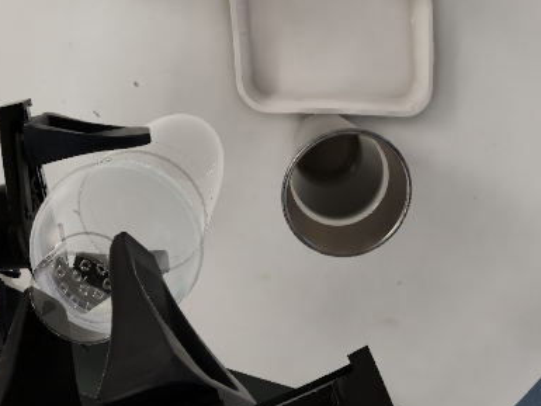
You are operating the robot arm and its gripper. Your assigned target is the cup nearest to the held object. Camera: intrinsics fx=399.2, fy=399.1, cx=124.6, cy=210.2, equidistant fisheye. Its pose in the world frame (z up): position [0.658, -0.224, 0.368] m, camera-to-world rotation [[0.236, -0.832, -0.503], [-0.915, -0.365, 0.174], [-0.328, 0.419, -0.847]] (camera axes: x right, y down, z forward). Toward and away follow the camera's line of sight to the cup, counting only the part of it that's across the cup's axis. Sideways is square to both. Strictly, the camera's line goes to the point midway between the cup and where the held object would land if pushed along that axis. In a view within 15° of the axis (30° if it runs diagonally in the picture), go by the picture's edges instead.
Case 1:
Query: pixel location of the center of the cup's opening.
[139, 215]

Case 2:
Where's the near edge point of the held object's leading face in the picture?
[167, 173]

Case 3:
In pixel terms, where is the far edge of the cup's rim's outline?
[110, 257]

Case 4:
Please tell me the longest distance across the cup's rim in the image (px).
130

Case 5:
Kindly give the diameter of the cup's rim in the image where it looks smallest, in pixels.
111

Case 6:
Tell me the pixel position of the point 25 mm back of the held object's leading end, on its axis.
[113, 250]

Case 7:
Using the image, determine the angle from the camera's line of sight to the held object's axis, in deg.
24

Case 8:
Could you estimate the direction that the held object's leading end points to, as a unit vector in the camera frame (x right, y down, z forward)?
[0.24, -0.27, 0.93]

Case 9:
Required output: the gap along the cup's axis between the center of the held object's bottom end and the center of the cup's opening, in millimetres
37.1

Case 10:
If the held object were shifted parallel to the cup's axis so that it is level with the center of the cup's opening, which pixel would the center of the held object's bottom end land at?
[145, 205]

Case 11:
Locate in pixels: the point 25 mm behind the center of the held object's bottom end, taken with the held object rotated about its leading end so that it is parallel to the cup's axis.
[108, 257]

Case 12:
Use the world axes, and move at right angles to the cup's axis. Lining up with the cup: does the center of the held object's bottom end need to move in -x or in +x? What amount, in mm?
8.2 mm -x

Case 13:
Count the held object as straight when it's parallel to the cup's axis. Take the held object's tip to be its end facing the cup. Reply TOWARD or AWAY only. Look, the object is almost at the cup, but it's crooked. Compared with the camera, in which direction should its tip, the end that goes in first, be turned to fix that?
TOWARD

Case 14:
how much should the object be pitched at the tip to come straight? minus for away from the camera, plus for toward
+11°

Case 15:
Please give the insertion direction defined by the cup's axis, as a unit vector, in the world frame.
[0.00, 0.00, -1.00]

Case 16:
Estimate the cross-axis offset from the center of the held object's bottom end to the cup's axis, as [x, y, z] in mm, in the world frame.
[-8.2, 1.5, 0.0]

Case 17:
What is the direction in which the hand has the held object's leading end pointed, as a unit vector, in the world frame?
[-0.18, 0.04, -0.98]

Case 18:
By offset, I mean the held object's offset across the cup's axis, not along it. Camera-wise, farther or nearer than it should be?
Nearer

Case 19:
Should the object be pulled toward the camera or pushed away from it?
pushed
